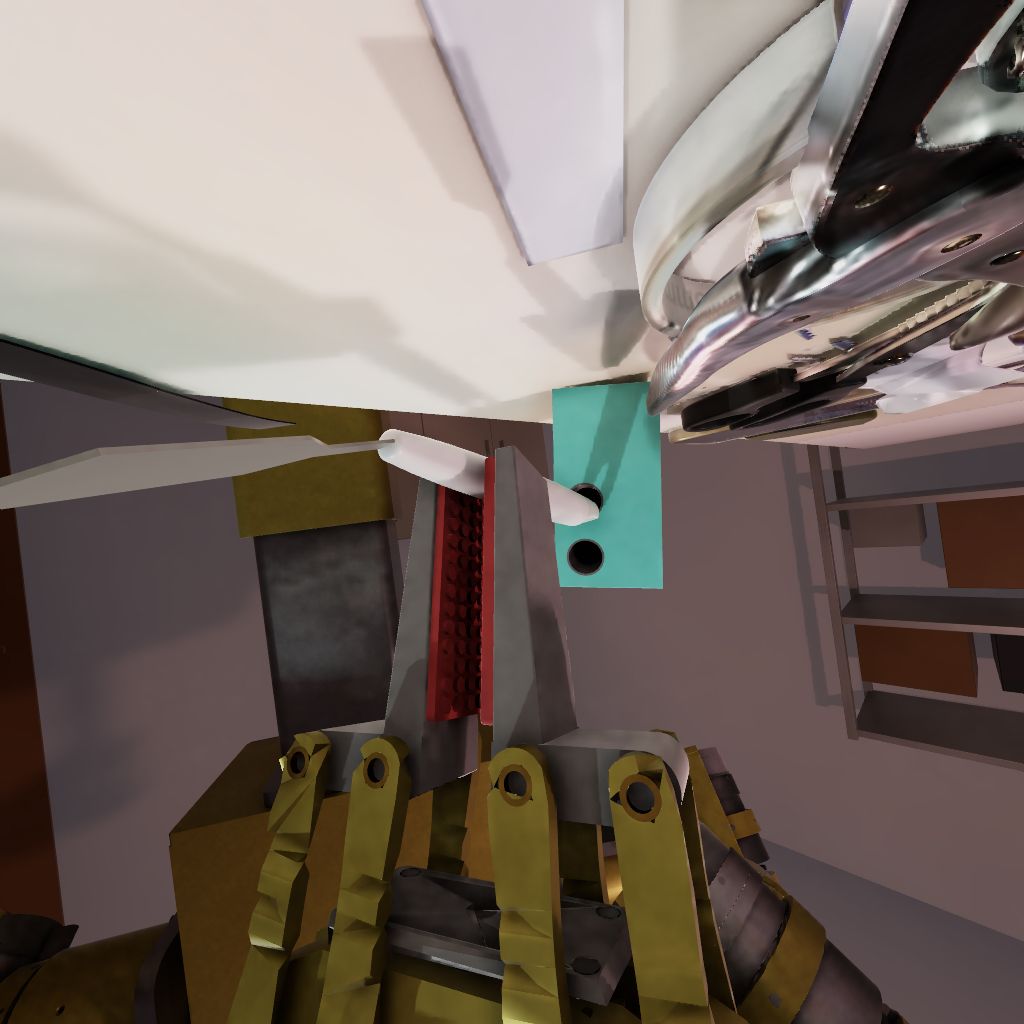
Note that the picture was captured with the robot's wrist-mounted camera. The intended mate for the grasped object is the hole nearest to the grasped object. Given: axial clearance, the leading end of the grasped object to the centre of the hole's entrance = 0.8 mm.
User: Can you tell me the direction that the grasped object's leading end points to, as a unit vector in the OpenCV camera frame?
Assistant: [0.42, 0.09, 0.90]
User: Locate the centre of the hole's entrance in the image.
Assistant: (584, 501)
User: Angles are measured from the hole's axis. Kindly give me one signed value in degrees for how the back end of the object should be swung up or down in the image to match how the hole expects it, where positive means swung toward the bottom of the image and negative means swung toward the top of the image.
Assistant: +6°
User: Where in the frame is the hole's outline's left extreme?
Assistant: (567, 501)
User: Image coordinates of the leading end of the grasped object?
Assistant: (588, 514)
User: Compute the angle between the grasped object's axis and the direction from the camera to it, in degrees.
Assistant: 16°
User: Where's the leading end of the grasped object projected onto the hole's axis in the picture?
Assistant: (584, 501)
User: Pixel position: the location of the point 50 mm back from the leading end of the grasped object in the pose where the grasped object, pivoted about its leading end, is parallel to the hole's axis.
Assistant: (583, 517)
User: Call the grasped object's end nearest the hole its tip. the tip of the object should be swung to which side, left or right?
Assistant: left
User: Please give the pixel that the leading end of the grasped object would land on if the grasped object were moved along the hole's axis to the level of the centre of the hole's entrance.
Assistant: (588, 514)
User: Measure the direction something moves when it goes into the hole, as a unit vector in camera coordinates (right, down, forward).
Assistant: [0.20, -0.02, 0.98]
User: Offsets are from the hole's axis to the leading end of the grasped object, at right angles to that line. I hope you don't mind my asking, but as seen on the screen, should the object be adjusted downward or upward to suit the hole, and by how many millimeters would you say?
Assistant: Upward, 6.2 mm
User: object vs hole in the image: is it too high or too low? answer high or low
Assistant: low
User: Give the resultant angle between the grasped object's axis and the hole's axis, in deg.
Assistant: 14°
